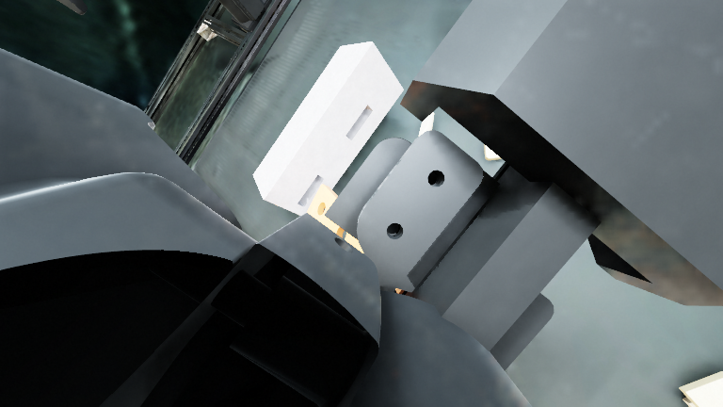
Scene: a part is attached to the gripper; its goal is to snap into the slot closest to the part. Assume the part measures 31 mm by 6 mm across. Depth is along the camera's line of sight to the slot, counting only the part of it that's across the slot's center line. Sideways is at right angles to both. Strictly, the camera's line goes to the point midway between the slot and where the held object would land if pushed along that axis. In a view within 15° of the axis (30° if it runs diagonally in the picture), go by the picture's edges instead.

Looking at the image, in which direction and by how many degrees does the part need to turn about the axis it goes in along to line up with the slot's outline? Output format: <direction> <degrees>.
clockwise 8
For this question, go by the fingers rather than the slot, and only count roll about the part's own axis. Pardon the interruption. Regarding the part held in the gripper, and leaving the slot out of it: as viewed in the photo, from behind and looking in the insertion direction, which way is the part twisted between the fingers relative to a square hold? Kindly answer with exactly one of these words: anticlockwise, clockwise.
anticlockwise
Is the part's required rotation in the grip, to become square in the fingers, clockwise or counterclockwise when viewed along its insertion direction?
Clockwise
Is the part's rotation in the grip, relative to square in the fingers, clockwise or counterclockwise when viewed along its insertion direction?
Counterclockwise
